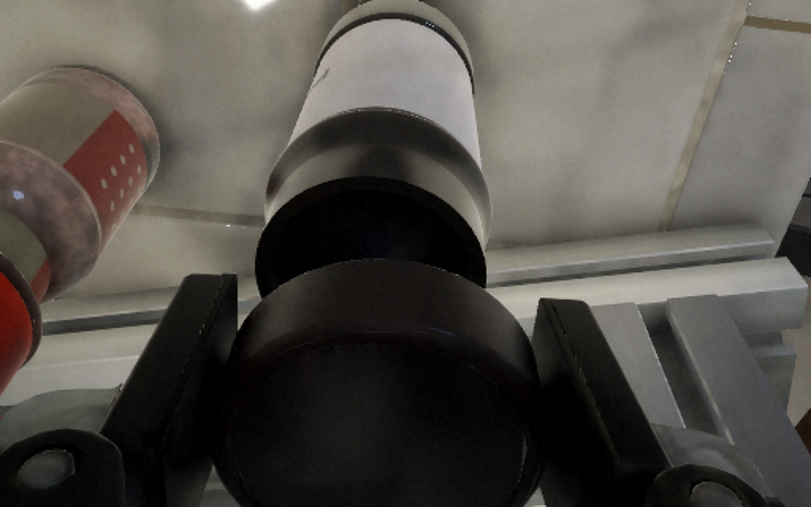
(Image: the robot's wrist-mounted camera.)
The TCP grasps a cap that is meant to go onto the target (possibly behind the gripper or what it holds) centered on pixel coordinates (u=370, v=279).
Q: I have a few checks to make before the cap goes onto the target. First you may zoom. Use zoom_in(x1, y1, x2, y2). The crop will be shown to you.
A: zoom_in(210, 47, 670, 507)
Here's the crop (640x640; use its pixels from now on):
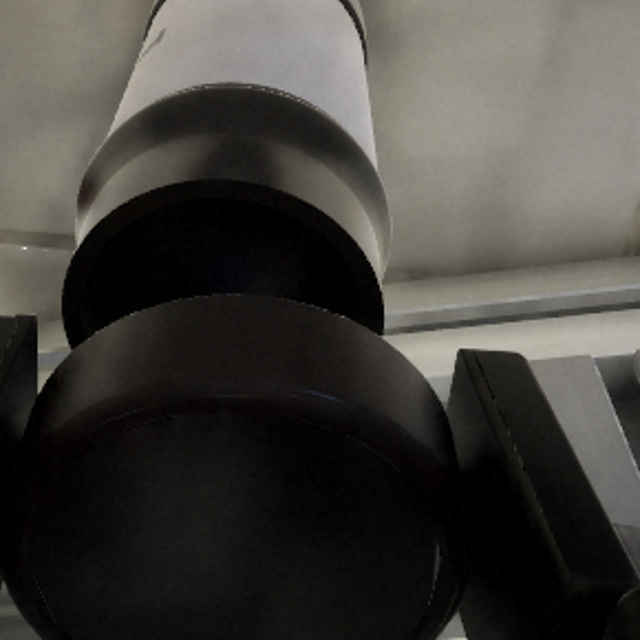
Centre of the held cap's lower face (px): (239, 470)
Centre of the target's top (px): (222, 323)
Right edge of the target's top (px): (384, 338)
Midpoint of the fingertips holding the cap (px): (242, 394)
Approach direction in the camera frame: [0.02, -0.55, 0.83]
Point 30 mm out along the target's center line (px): (203, 500)
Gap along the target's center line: 24 mm
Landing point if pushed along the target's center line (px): (249, 336)
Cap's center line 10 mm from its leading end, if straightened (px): (234, 543)
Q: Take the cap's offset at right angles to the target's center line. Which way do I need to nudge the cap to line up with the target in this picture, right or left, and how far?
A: Left, 3 mm
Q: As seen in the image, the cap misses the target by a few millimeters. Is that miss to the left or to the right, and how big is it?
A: To the right, 3 mm
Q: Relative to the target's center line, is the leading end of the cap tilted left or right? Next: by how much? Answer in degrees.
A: 1 degree left
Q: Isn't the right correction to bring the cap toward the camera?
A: Yes
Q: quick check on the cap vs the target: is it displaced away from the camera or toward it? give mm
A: away from the camera, 2 mm
